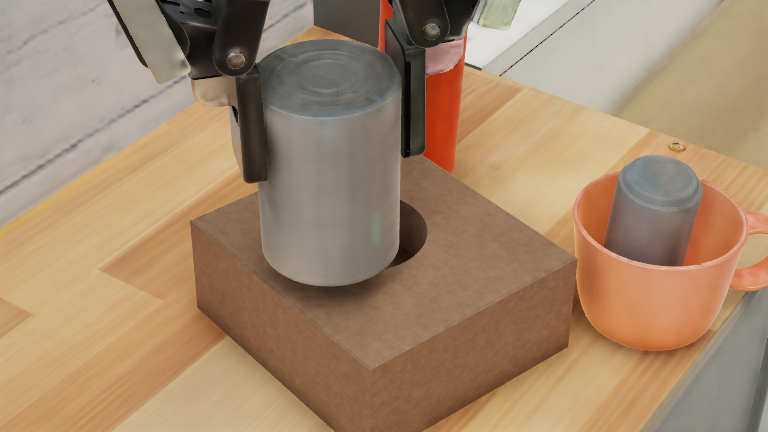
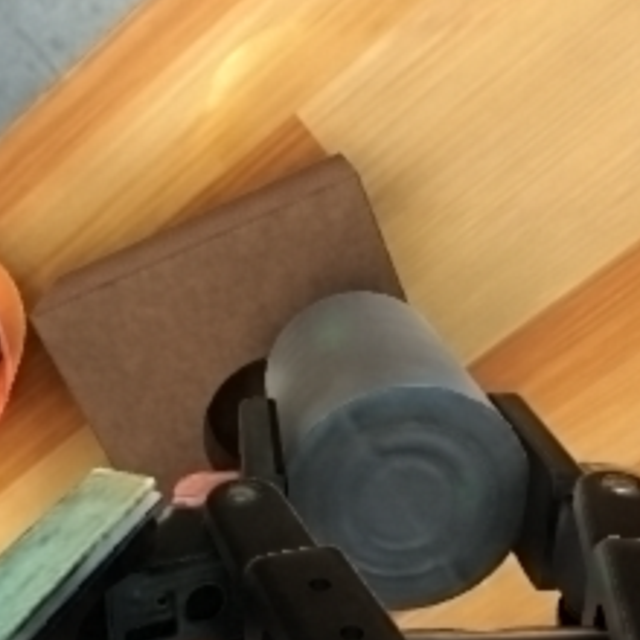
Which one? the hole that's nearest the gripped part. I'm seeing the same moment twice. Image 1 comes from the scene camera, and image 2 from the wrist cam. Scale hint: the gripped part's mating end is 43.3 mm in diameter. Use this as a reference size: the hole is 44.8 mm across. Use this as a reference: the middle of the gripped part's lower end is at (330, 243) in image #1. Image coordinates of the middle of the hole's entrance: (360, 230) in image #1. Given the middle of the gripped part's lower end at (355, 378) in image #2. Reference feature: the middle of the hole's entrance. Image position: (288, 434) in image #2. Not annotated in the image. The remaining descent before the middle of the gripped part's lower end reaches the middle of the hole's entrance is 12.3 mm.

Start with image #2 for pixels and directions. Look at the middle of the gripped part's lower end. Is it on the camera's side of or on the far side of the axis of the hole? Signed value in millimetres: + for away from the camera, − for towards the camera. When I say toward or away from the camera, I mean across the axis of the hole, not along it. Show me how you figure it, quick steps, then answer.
Image #2: leading end at (355, 378), hole at (288, 434)
Image #1: leading end at (330, 243), hole at (360, 230)
Let g be the gap along the axis, d the offset away from image #2's camera, and s the offset to the right in image #2
s ≈ 19.1 mm
In image #2 it looks -11.3 mm out along the axis: 0.43 g + 0.9 d - 0.09 s = -11.3
In image #1 it looks -4.1 mm out along the axis: 0.8 g + 0.53 d - 0.27 s = -4.1
Solving: g = 12.3 mm, d = -16.5 mm
So: -16.5

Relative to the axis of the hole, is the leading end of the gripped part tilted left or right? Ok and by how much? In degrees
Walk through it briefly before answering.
Leading end at (355, 378)
50 mm back along its center line: (393, 473)
If it were straight, that would be at (389, 478)
The difference has a component of 5.1 px right
At about 5.47 px/mm, that's 5.1 / 5.47 = 0.9 mm
Its rear end leans asin(0.9 / 50) = 1° that way, so its leading end points left
So: left, 1°

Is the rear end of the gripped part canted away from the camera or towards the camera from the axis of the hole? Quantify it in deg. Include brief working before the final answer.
If it were straight, the gripped part would be seen about 23° from end-on
It's seen about 22° from end-on
Its rear end leans 23 - 22 = 1° towards the camera, so its leading end points away from the camera
So: towards, 1°

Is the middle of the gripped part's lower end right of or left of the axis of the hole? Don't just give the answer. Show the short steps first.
Leading end at (355, 378), hole at (288, 434)
Gap along the axis ≈ 12.3 mm
Pushed straight in, it lands at (349, 361)
Its miss has a component of 74.7 px right
Scale that way ≈ 3.9 px/mm
Offset = 74.7 / 3.9 = 19.2 mm
So: right

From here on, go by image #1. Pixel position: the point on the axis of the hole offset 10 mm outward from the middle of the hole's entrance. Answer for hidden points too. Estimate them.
(360, 206)

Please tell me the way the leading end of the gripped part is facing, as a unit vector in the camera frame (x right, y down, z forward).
[0.00, 0.80, 0.60]

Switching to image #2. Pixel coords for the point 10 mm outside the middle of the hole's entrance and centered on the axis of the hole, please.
(290, 451)

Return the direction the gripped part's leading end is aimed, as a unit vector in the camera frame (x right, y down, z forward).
[-0.04, -0.35, 0.94]

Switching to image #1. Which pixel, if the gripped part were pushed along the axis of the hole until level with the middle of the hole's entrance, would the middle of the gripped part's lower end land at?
(331, 274)

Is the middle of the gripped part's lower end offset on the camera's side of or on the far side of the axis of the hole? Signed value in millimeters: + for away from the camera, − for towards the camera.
-23.4

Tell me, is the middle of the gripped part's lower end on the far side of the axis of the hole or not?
no
